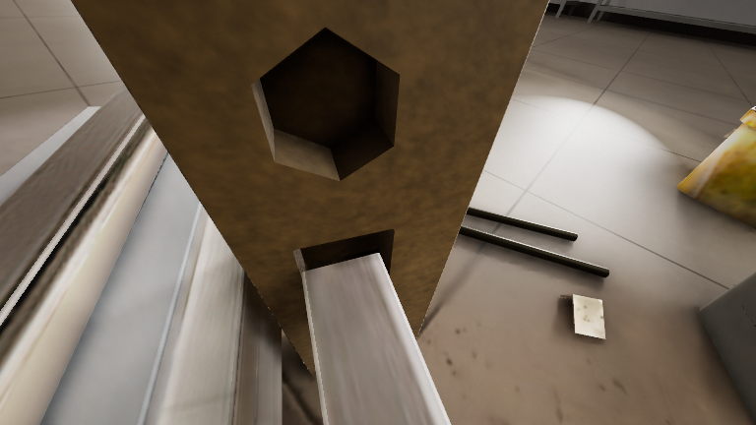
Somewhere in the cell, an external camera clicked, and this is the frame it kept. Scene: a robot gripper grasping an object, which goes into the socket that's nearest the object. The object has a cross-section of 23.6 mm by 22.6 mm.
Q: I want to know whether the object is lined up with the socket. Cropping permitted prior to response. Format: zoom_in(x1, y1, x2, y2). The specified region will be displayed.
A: zoom_in(230, 150, 470, 390)
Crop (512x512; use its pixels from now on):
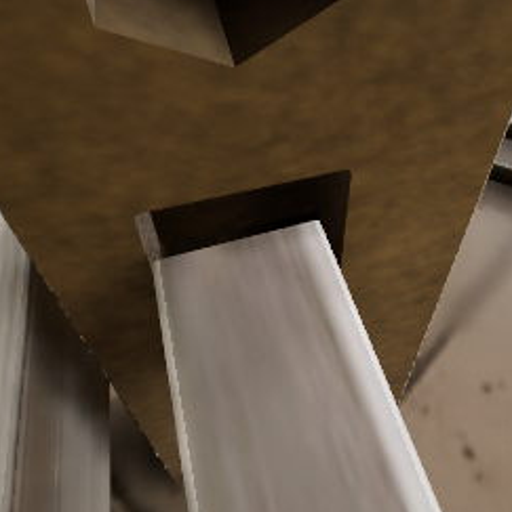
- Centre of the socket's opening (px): (252, 249)
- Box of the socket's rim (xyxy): [132, 168, 352, 318]
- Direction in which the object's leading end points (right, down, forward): [-0.32, -0.68, 0.66]
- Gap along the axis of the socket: 1.8 mm
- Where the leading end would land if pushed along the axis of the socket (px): (240, 271)
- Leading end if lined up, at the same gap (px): (255, 259)
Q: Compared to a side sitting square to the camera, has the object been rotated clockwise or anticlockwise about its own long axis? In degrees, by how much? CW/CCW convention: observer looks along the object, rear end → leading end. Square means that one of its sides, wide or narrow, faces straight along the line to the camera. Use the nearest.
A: 5 degrees clockwise
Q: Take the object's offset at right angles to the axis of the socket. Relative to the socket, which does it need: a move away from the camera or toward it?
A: toward
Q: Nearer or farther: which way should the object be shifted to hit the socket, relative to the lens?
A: Nearer
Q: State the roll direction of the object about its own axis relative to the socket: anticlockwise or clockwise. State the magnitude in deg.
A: 1 degree clockwise
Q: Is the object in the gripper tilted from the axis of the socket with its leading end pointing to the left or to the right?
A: Left
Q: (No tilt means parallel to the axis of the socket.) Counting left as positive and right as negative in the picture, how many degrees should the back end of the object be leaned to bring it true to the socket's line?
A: 2°
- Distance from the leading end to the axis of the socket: 5.7 mm
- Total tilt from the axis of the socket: 2 degrees
